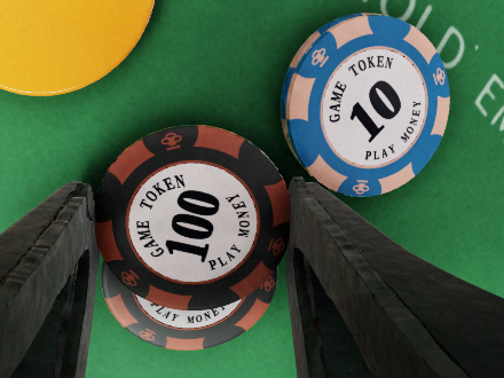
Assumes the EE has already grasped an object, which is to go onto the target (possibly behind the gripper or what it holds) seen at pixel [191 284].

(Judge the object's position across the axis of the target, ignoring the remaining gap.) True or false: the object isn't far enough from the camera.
True
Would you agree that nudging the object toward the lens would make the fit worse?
Yes
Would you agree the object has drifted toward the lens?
Yes
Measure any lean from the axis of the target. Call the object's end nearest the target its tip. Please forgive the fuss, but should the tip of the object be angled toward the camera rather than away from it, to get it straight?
Yes
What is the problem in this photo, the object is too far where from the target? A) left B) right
B
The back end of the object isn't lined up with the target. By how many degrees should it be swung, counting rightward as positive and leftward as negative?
+4°
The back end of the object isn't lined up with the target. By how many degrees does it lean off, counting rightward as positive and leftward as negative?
-4°
